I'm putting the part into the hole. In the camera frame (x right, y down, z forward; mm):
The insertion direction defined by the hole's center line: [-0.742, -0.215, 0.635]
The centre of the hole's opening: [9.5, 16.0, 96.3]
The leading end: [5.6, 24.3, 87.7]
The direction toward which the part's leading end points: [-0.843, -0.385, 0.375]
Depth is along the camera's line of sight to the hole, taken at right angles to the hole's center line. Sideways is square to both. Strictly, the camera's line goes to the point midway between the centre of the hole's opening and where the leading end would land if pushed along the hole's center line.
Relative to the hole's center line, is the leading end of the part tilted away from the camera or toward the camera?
toward
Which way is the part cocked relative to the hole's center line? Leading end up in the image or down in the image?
up
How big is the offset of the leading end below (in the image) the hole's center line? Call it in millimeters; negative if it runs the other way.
10.4
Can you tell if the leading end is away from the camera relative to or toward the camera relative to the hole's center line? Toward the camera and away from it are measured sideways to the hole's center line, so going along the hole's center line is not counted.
toward
